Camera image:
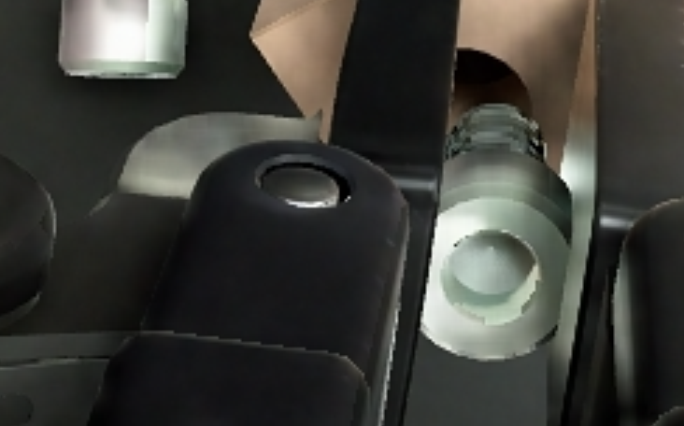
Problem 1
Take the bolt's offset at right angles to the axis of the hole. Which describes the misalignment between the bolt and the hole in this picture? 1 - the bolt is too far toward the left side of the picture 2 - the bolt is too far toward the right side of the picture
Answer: 2
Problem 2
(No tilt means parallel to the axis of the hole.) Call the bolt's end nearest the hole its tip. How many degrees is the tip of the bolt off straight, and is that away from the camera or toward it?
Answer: 11°, away from the camera
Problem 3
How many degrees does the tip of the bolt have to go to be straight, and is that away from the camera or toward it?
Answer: 11°, toward the camera
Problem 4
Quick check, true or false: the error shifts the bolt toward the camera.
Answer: False
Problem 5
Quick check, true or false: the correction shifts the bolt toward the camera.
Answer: True
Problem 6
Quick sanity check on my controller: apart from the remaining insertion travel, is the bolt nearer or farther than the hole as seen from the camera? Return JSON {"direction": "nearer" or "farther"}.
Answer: {"direction": "farther"}
